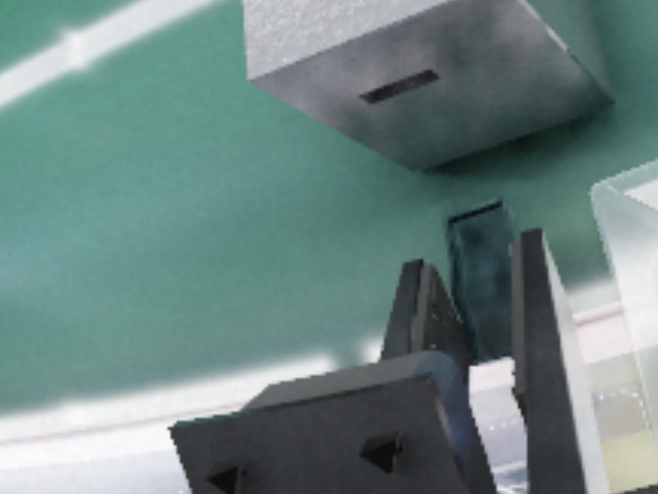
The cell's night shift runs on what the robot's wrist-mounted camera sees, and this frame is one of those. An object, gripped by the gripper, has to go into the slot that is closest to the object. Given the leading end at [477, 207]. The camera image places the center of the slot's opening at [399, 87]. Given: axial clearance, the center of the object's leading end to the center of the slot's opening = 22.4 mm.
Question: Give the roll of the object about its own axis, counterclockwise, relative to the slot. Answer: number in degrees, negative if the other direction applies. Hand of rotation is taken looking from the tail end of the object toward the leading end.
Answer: +2
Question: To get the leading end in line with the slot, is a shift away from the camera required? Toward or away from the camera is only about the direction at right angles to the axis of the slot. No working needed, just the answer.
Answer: no
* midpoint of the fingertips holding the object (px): [490, 297]
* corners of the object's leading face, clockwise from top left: [441, 216], [504, 194], [513, 199], [451, 220]
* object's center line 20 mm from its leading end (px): [495, 298]
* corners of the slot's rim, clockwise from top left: [357, 96], [429, 69], [442, 78], [370, 104]
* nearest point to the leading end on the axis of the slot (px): [415, 189]
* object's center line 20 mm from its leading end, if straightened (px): [494, 298]
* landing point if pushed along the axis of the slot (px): [459, 112]
